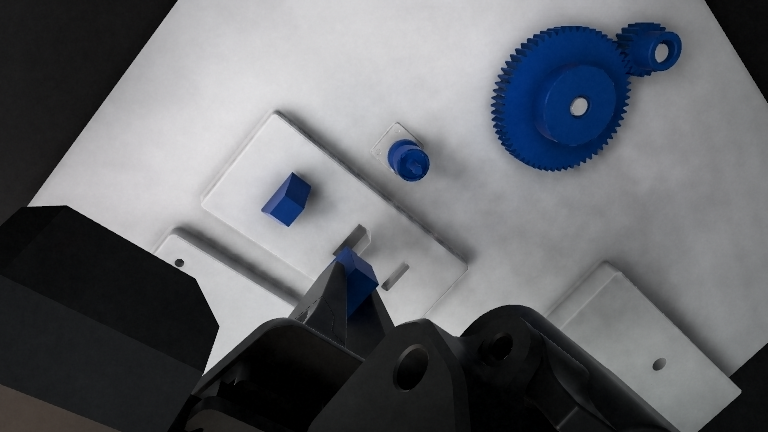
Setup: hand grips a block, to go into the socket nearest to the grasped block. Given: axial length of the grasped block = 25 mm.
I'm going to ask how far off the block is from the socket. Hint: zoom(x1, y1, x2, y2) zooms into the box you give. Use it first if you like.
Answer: zoom(280, 230, 380, 330)
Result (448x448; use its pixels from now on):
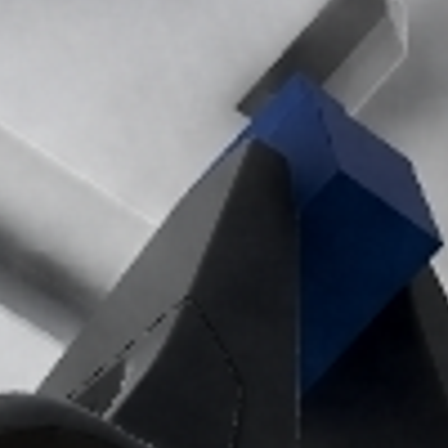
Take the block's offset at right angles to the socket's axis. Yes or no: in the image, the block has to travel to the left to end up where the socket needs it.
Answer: No
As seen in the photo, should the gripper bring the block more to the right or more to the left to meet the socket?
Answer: It should bring it more to the right.
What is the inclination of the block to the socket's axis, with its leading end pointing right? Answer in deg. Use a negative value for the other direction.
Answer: -1
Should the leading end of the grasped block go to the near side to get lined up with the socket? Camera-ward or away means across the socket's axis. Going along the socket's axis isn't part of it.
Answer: Yes
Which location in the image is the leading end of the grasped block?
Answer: (272, 155)
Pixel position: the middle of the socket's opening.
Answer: (332, 67)
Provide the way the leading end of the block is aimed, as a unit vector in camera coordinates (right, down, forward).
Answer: [-0.22, -0.38, 0.90]
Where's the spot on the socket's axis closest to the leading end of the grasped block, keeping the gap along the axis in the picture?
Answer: (346, 109)
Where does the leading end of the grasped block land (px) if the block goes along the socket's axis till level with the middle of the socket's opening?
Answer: (261, 112)
